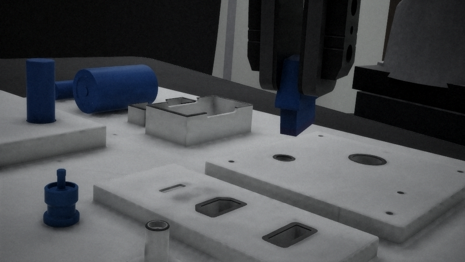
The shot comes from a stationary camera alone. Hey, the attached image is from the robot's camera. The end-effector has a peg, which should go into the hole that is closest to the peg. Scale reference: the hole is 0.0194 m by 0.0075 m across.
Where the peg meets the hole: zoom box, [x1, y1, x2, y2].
[190, 52, 400, 262]
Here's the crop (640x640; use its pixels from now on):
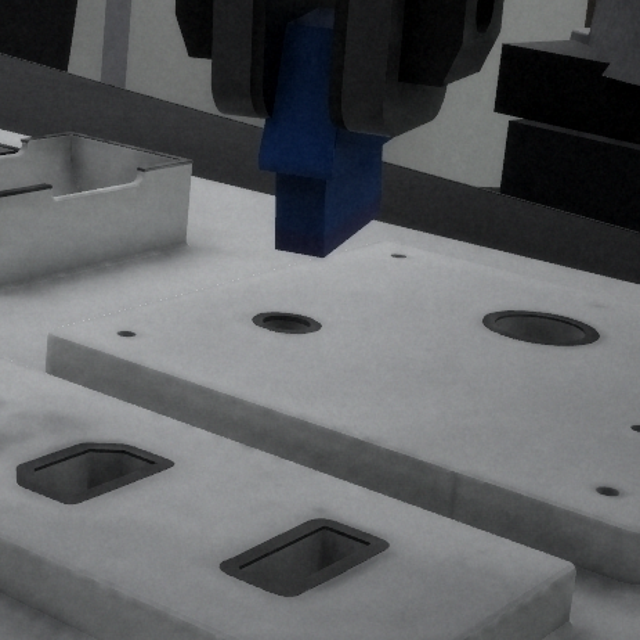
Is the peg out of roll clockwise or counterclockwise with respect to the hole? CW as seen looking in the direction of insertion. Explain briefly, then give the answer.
Across its lower end, its midline runs from (305, 227) to (353, 235)
Matched to the hole, that would run from (307, 225) to (350, 236)
So it's rolled about 11° counterclockwise
Answer: counterclockwise
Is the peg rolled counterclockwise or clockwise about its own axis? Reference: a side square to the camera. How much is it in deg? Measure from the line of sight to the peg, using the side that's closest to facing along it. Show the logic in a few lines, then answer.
Across its lower end, its midline runs from (305, 227) to (353, 235)
Square to the camera, that would run from (302, 230) to (355, 231)
So it's rolled about 23° clockwise
Answer: clockwise, 23°
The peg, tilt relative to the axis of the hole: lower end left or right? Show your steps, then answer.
Lower end at (329, 231)
10 mm back along its center line: (331, 153)
If it were straight, that would be at (337, 151)
The difference has a component of 5.9 px left
At about 8.29 px/mm, that's 5.9 / 8.29 = 0.7 mm
Its tail end leans asin(0.7 / 10) = 4° that way, so its lower end points right
Answer: right
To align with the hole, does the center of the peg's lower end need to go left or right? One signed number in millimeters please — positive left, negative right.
-1.3
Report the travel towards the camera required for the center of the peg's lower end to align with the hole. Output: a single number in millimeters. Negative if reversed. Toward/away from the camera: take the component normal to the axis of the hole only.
6.2
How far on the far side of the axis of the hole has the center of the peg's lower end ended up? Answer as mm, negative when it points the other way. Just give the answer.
6.2
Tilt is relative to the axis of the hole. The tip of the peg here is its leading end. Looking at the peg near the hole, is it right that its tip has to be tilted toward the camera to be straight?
Yes
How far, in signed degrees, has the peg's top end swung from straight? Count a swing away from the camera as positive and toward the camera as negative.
-6°
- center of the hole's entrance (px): (305, 555)
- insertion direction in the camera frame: [-0.07, 0.97, 0.25]
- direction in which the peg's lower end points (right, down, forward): [0.02, 0.94, 0.34]
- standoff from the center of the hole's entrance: 40.3 mm
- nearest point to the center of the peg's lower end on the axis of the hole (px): (338, 244)
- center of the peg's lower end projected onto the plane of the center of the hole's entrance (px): (297, 534)
